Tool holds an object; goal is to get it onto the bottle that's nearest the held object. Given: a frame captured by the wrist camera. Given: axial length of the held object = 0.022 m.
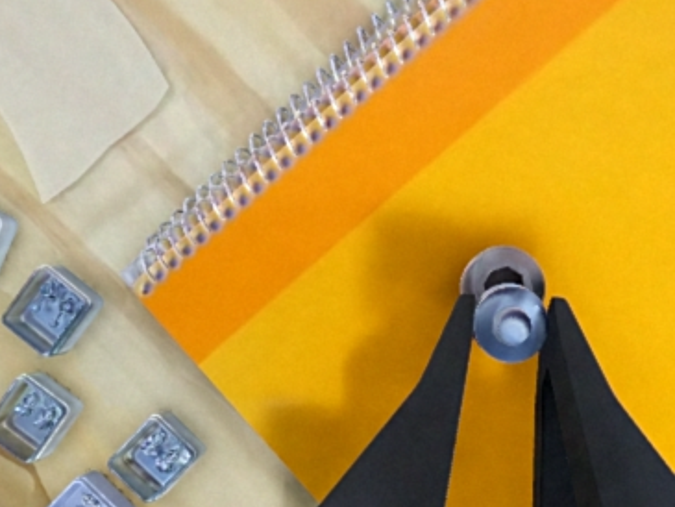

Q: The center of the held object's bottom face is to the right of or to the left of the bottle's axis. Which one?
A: Right
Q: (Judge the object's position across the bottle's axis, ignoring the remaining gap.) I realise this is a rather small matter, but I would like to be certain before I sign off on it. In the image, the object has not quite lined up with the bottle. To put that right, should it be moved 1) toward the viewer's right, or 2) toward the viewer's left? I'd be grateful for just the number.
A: 2
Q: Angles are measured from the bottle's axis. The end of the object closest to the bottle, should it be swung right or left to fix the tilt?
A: It should be swung right.
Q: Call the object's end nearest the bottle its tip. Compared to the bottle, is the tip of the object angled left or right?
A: Left.
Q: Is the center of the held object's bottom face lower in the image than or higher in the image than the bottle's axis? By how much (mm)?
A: Lower, 7.6 mm
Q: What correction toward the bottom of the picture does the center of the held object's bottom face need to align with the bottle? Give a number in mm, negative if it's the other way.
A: -7.6
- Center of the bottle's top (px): (504, 287)
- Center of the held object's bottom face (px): (508, 322)
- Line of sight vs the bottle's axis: 1 degree
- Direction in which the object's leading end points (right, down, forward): [0.01, -0.08, 1.00]
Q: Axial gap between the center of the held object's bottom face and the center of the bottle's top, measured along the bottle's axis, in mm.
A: Hard to tell from nearly end-on: about 0 to 7 mm. A look from the side would settle it.
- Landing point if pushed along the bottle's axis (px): (508, 321)
